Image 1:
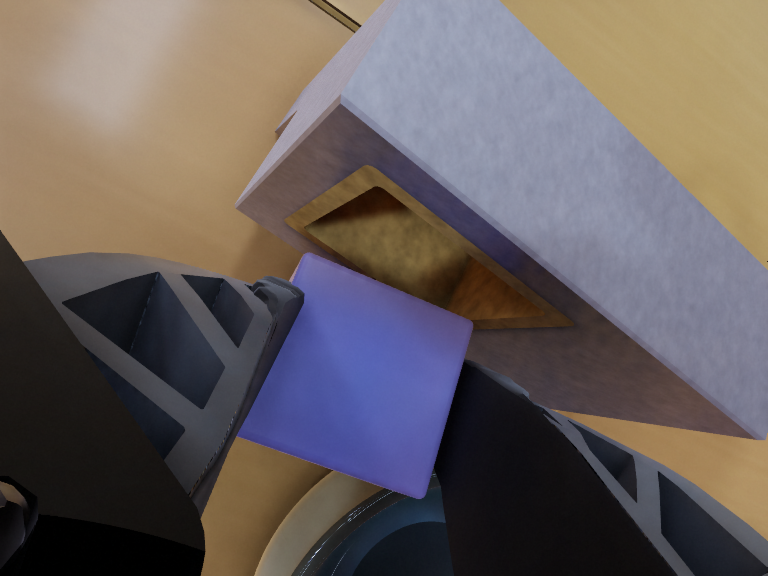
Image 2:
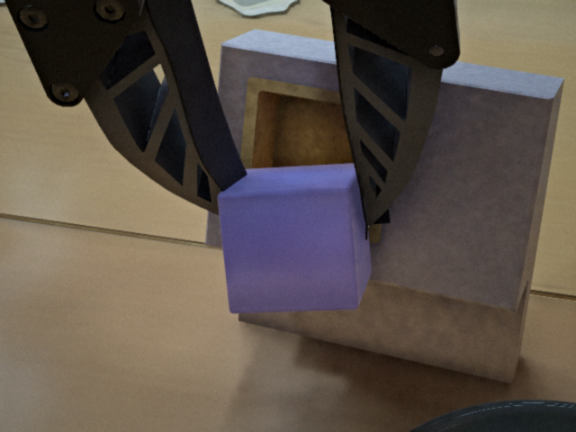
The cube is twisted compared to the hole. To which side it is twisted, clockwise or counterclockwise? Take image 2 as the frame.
Counterclockwise
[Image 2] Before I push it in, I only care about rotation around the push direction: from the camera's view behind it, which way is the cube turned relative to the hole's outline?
Counterclockwise
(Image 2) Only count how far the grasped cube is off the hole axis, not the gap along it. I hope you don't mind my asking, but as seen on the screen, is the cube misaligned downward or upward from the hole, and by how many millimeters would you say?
Downward, 14.2 mm
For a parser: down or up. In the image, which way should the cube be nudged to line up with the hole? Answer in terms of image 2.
up
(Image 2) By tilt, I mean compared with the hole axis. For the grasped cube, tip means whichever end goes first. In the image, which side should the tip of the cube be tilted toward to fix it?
Right
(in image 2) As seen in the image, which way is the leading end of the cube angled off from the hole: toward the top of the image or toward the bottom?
bottom
